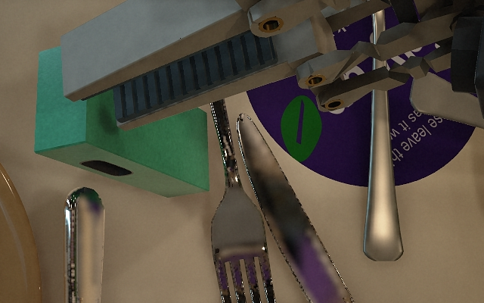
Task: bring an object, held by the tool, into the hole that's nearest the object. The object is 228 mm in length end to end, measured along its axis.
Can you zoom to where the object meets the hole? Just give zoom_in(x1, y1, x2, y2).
zoom_in(20, 63, 260, 303)
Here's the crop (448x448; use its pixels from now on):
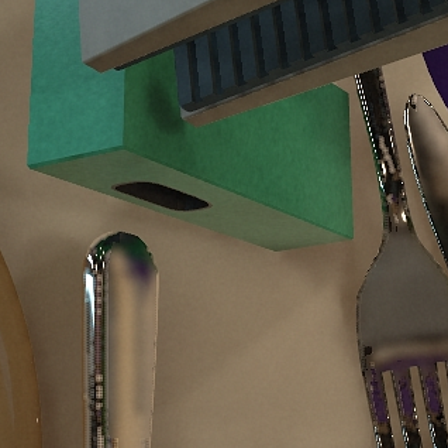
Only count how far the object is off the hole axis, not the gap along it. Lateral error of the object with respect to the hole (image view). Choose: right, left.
Left
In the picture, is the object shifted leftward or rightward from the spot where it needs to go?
It's shifted leftward.
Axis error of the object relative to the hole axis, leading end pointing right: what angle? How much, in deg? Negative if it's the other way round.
0
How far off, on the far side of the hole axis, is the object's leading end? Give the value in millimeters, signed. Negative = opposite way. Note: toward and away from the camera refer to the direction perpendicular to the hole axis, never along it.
+2.6
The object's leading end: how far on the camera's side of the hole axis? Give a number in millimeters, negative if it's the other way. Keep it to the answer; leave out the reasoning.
-2.6
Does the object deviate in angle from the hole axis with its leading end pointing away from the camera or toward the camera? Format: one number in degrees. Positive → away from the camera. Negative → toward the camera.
-1
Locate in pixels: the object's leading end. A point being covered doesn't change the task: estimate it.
(123, 234)
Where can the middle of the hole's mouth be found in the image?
(164, 196)
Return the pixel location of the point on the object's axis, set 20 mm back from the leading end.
(120, 337)
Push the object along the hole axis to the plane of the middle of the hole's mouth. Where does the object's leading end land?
(124, 199)
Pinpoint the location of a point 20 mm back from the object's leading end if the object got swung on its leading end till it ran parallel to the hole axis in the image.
(121, 337)
